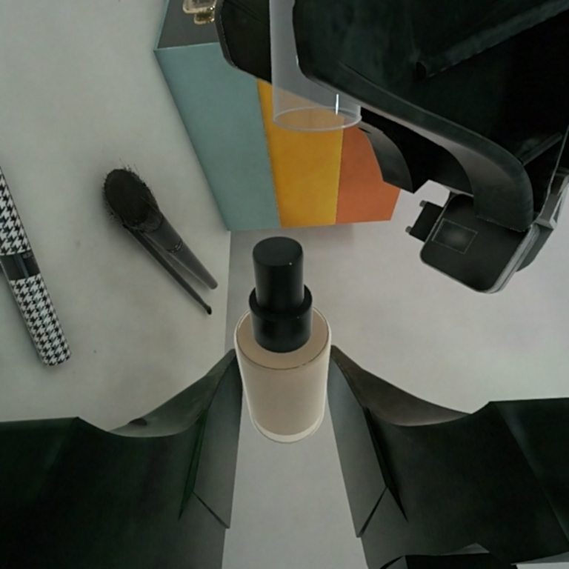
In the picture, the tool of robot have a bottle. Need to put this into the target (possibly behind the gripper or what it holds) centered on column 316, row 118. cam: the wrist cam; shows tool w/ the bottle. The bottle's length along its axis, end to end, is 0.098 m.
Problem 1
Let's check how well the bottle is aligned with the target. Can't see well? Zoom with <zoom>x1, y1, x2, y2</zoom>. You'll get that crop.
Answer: <zoom>90, 70, 430, 410</zoom>
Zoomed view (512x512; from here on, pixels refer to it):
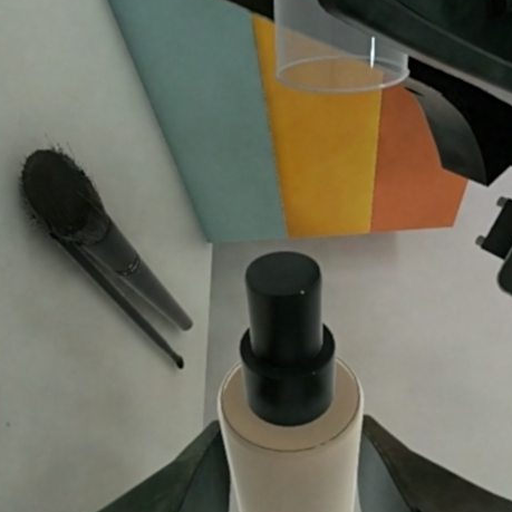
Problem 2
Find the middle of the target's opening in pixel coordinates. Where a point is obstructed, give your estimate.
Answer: [341, 73]
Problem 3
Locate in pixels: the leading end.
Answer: [282, 270]
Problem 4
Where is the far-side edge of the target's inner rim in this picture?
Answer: [337, 58]
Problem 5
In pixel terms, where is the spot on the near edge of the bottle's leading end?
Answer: [281, 295]
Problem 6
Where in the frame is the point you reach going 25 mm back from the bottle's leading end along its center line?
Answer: [287, 356]
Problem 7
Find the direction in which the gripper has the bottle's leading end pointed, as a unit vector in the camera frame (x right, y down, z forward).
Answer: [-0.03, -0.74, -0.67]
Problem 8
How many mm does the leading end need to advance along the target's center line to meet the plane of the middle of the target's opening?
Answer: 34 mm
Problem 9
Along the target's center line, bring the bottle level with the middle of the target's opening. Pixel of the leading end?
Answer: [271, 90]
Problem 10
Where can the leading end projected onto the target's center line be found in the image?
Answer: [337, 246]
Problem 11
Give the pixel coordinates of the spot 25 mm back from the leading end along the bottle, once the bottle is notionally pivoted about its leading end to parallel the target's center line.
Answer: [288, 358]
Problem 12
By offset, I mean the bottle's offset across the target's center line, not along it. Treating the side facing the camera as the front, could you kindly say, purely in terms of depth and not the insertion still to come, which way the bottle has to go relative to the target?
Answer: Toward the back
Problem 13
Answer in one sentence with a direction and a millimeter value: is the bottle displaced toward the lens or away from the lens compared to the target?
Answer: It is displaced 9 mm toward the lens.
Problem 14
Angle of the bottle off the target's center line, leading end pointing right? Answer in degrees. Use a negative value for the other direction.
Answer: 0
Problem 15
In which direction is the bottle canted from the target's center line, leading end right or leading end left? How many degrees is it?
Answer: 0 deg
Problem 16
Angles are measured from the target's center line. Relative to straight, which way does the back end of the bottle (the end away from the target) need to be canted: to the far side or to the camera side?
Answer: Camera side
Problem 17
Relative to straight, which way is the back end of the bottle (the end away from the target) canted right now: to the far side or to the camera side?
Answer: Far side
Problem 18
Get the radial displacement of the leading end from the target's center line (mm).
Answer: 14 mm
